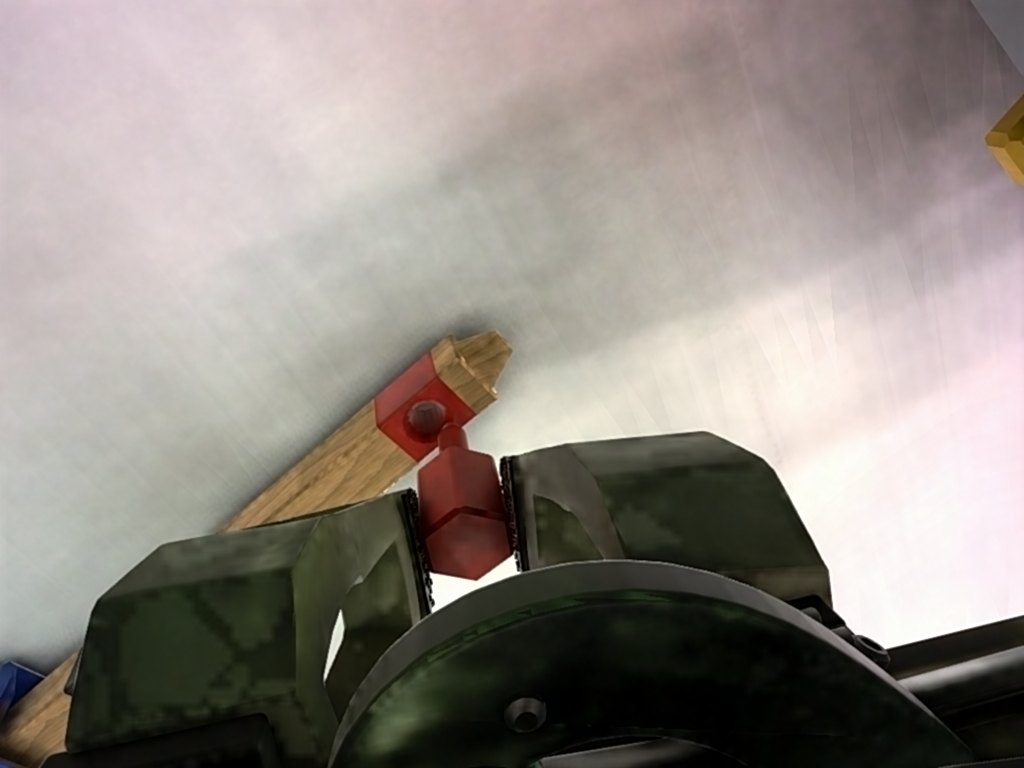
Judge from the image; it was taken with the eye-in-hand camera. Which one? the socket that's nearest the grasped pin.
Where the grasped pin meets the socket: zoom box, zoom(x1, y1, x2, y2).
zoom(380, 380, 520, 520)
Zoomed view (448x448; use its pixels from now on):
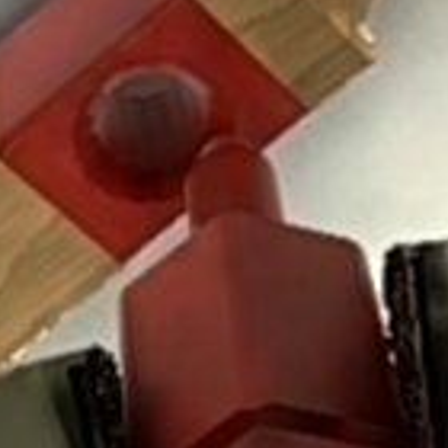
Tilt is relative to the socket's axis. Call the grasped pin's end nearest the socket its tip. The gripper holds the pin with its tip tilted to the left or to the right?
The tip is tilted to the right.
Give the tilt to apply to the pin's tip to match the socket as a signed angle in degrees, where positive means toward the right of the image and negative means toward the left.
-4°
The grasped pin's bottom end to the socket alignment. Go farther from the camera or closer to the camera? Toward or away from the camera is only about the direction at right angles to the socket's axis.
closer
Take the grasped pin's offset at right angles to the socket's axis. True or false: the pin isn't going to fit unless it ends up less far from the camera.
True
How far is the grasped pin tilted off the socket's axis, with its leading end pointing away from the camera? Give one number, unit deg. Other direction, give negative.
0
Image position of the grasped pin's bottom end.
[226, 150]
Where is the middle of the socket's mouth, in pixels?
[154, 133]
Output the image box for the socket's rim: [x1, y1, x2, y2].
[80, 68, 228, 196]
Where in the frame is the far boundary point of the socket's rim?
[170, 195]
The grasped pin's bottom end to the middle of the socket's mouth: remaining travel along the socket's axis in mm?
3.3 mm
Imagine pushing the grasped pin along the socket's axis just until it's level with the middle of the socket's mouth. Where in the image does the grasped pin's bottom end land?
[220, 129]
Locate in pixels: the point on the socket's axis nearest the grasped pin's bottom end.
[159, 154]
